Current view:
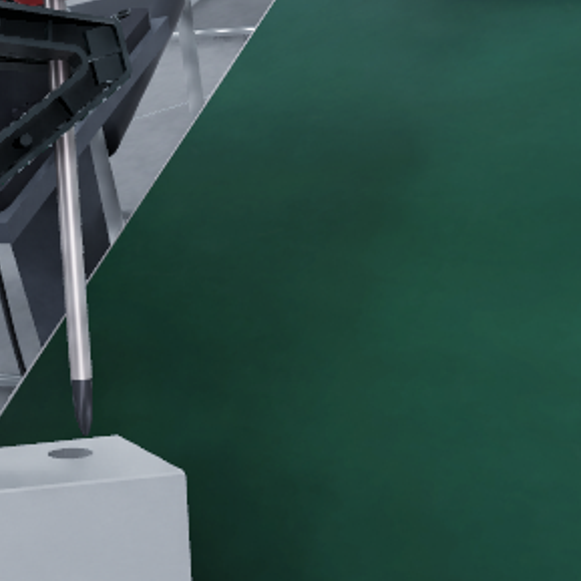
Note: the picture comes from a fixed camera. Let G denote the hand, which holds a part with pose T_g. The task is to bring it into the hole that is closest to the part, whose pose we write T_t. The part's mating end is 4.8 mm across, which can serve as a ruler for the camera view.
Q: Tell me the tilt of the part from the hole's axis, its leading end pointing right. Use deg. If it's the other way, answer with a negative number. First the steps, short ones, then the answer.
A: Leading end at (85,435)
50 mm back along its center line: (72,226)
If it were straight, that would be at (70,227)
The difference has a component of 2.3 px right
At about 4.54 px/mm, that's 2.3 / 4.54 = 0.5 mm
Its tail end leans asin(0.5 / 50) = 1° that way, so its leading end points left
Answer: -1
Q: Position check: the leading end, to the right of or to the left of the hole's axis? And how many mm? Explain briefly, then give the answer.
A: Leading end at (85,435), hole at (70,453)
Gap along the axis ≈ 4.4 mm
Pushed straight in, it lands at (86,452)
Its miss has a component of 16.4 px right
Scale that way ≈ 4.34 px/mm
Offset = 16.4 / 4.34 = 3.8 mm
Answer: right, 3.8 mm
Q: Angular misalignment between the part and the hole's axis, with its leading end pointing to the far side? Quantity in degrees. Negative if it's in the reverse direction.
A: -1
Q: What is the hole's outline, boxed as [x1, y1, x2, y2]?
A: [47, 447, 93, 458]
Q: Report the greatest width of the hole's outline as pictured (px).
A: 46 px
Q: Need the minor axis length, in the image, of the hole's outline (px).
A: 11 px
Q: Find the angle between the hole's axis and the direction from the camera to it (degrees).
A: 76 deg
